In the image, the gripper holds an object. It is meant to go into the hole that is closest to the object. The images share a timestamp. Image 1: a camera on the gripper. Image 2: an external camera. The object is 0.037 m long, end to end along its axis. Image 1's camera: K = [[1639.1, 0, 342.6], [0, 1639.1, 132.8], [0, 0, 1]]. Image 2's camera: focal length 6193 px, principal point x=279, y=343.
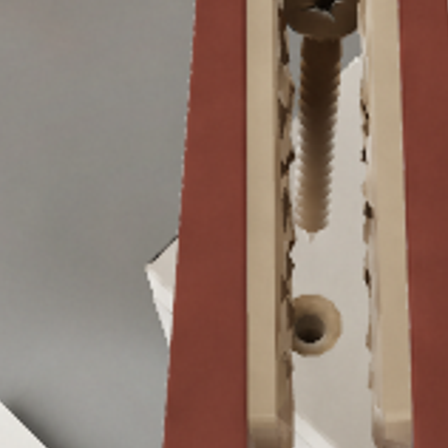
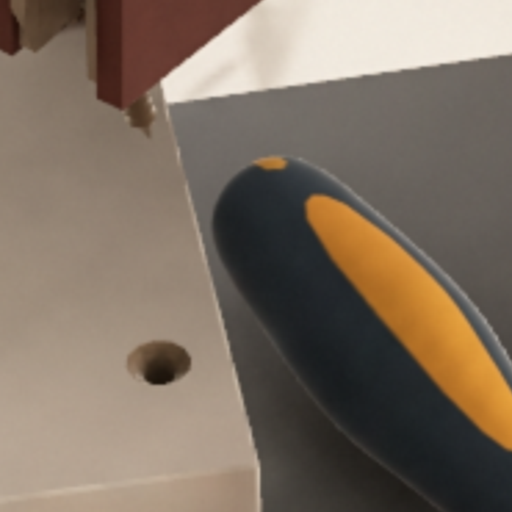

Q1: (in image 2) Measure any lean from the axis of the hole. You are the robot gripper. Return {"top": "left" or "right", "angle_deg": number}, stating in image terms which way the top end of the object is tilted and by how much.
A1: {"top": "left", "angle_deg": 11.5}
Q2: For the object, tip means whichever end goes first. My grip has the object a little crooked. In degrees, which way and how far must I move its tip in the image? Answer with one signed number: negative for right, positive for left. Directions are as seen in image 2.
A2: 11.5°
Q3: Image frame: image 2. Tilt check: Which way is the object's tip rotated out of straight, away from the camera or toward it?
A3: The tip is rotated 12.9° away from the camera.
